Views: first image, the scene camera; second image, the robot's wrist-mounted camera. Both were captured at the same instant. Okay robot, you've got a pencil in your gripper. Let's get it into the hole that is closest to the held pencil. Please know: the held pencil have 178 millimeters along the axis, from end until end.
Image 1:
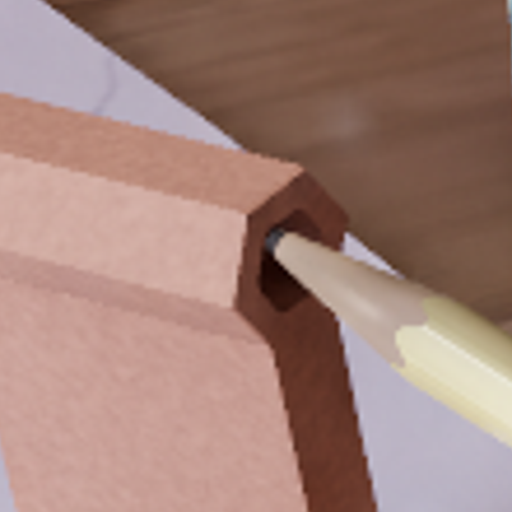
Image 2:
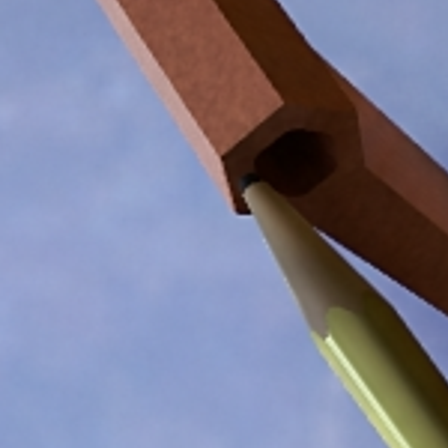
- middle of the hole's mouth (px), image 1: (291, 261)
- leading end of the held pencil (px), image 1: (269, 236)
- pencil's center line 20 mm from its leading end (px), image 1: (462, 359)
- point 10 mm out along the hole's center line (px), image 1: (388, 285)
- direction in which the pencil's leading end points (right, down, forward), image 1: [-0.76, -0.48, 0.44]
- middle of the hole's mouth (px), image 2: (296, 163)
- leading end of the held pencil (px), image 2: (245, 175)
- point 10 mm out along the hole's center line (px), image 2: (346, 235)
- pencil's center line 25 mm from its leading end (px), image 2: (407, 398)
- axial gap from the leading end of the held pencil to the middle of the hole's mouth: 1.5 mm
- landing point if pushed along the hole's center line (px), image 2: (237, 164)
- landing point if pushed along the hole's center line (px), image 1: (254, 232)
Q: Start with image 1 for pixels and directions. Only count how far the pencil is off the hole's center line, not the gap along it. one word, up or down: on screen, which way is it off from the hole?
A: up
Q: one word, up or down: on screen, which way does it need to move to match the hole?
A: down
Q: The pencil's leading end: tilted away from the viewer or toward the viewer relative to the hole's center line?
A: toward
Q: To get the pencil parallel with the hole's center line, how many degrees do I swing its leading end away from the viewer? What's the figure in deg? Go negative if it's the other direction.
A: 10
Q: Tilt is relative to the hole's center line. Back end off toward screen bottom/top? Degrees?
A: Toward screen bottom, 16°
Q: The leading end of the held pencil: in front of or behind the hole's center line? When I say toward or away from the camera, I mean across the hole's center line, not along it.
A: in front
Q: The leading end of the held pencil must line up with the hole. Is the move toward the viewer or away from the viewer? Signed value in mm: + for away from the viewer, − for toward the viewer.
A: 5.5
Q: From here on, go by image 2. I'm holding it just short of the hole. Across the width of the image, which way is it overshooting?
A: To the left.
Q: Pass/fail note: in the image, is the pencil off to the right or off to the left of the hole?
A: Off to the left
